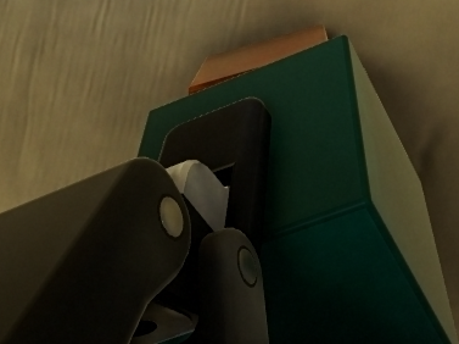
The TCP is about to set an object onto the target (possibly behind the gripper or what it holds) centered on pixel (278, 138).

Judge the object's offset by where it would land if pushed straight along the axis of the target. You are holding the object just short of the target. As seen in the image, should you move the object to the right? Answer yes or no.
No
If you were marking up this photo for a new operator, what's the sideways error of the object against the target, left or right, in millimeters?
Right, 3.1 mm
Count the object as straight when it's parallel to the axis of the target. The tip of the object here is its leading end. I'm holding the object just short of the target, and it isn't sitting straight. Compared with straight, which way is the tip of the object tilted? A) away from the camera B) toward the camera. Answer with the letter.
B
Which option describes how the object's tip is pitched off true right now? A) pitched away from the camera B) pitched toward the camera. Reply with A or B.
B
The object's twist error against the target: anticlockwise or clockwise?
The twist error is anticlockwise.
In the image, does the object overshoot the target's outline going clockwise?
No.
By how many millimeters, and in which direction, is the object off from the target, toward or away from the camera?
2.3 mm toward the camera
